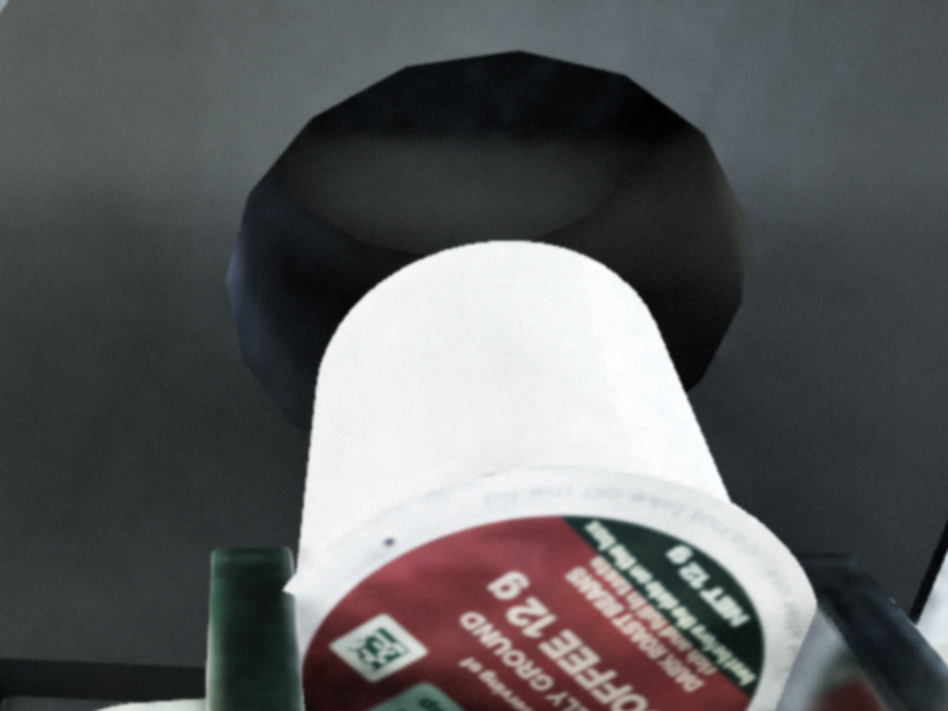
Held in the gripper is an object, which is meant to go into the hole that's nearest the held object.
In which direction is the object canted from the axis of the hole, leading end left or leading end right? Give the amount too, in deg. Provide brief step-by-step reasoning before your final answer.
Leading end at (485, 374)
30 mm back along its center line: (512, 568)
If it were straight, that would be at (505, 568)
The difference has a component of 7.6 px right
At about 10.62 px/mm, that's 7.6 / 10.62 = 0.7 mm
Its tail end leans asin(0.7 / 30) = 1° that way, so its leading end points left
Answer: left, 1°
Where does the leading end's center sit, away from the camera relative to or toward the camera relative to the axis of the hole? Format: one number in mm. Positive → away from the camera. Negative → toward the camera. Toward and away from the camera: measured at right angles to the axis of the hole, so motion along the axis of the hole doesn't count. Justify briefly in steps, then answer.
Leading end at (485, 374), hole at (483, 287)
Gap along the axis ≈ 9.8 mm
Pushed straight in, it lands at (480, 319)
Its miss has a component of 31.2 px away from the camera
Scale that way ≈ 7.47 px/mm
Offset = 31.2 / 7.47 = 4.2 mm
Answer: 4.2
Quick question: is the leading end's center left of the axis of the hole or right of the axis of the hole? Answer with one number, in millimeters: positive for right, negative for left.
-0.6
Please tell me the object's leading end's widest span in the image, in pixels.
337 px
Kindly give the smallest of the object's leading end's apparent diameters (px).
258 px
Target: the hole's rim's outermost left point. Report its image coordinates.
(229, 321)
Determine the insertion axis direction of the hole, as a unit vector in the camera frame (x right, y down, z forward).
[0.05, -0.72, 0.69]
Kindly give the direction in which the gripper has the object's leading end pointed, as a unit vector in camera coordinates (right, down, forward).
[0.02, -0.72, 0.69]
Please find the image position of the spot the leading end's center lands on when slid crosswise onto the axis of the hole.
(488, 341)
